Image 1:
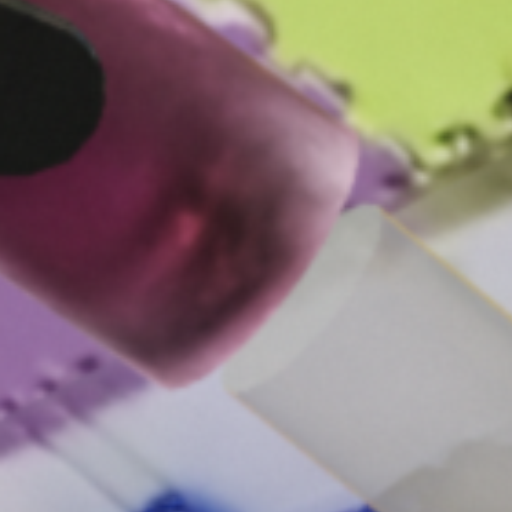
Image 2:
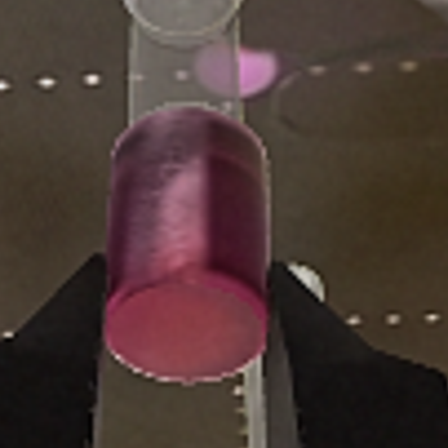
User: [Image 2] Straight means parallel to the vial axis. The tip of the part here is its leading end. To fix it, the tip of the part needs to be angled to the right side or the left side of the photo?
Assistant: It needs to be angled to the left side.
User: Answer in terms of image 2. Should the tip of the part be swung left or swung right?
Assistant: It should be swung left.
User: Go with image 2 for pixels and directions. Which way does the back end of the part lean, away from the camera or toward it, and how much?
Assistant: Toward the camera, 3 degrees.
